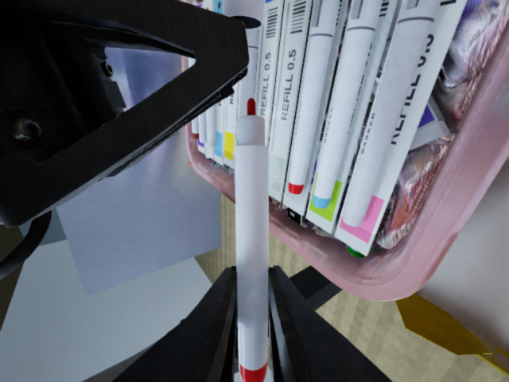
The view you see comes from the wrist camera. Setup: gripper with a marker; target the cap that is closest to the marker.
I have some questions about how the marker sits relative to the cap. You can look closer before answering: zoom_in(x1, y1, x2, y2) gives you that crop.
zoom_in(150, 0, 370, 220)
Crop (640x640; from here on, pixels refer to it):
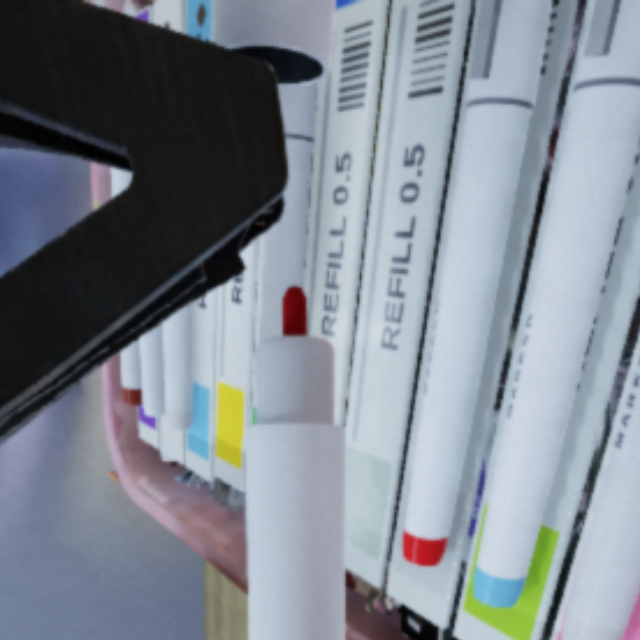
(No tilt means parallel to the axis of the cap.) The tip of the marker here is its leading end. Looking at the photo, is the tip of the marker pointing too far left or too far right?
It's pointing too far left.
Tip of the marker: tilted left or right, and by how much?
Left by 3.1°
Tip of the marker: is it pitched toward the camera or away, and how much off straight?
Away, 15.0°
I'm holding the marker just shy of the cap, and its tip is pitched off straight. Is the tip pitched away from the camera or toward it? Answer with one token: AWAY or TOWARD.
AWAY
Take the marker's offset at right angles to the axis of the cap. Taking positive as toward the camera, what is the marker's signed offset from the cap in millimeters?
-3.5 mm
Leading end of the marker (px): (294, 286)
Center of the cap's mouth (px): (271, 66)
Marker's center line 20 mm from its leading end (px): (295, 443)
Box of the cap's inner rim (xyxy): [219, 45, 323, 84]
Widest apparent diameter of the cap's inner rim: 105 px
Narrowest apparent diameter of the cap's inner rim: 37 px
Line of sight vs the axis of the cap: 73.8°
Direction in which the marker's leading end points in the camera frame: [0.00, -0.99, -0.12]
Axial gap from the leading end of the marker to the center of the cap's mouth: 22.0 mm
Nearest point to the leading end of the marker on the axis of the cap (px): (264, 283)
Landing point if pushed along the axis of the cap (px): (305, 79)
